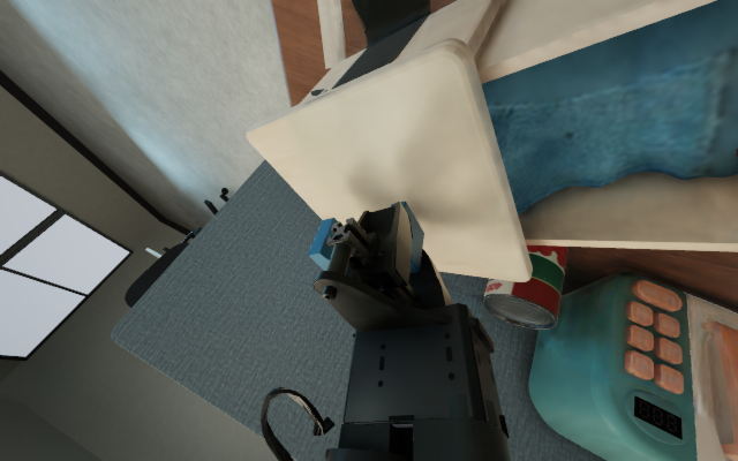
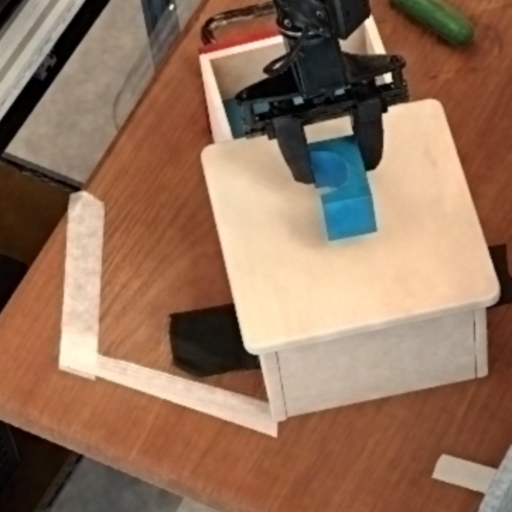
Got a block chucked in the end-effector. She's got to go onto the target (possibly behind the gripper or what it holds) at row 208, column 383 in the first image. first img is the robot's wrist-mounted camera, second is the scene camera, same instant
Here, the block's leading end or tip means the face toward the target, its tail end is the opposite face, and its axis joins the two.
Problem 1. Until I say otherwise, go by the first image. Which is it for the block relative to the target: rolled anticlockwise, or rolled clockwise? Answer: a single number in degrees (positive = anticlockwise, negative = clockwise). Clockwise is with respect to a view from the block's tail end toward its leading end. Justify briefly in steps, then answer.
Across its leading end, its midline runs from x=334, y=233 to x=415, y=217
Matched to the target, that would run from x=335, y=234 to x=415, y=216
So it's rolled about 1° clockwise
Answer: -1

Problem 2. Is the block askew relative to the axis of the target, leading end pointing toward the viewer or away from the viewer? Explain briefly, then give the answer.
If it were straight, the block would be seen about 62° from end-on
It's seen about 51° from end-on
Its tail end leans 62 - 51 = 11° toward the viewer, so its leading end points away from the viewer
Answer: away

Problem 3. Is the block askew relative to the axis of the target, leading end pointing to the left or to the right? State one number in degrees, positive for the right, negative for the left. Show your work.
Leading end at x=371, y=226
10 mm back along its center line: x=368, y=238
If it were straight, that would be at x=364, y=238
The difference has a component of 2.9 px to the right
At about 1.64 px/mm, that's 2.9 / 1.64 = 1.8 mm
Its tail end leans asin(1.8 / 10) = 10° that way, so its leading end points to the left
Answer: -10

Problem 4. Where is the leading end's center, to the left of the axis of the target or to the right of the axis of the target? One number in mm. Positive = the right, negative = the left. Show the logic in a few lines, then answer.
Leading end at x=371, y=226, target at x=383, y=208
Gap along the axis ≈ 15.1 mm
Pushed straight on, it lands at x=381, y=208
Its miss has a component of 1.4 px to the left
Scale that way ≈ 1.53 px/mm
Offset = 1.4 / 1.53 = 0.9 mm
Answer: -0.9
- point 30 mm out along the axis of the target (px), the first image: x=362, y=245
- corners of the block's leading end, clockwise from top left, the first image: x=322, y=219, x=405, y=200, x=425, y=233, x=345, y=246
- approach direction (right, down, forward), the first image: [0.43, -0.78, 0.45]
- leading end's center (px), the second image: x=344, y=205
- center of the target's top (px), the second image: x=346, y=218
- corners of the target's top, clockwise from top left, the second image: x=198, y=145, x=441, y=94, x=502, y=295, x=245, y=349
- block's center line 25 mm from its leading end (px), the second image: x=339, y=172
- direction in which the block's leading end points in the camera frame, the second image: [0.19, 0.75, 0.63]
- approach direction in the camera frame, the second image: [0.15, 0.56, 0.82]
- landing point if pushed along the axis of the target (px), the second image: x=346, y=220

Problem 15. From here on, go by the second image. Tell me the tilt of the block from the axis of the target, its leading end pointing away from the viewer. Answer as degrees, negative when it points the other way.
-15

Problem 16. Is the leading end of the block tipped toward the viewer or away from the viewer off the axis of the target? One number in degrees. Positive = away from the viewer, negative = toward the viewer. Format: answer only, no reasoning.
-15
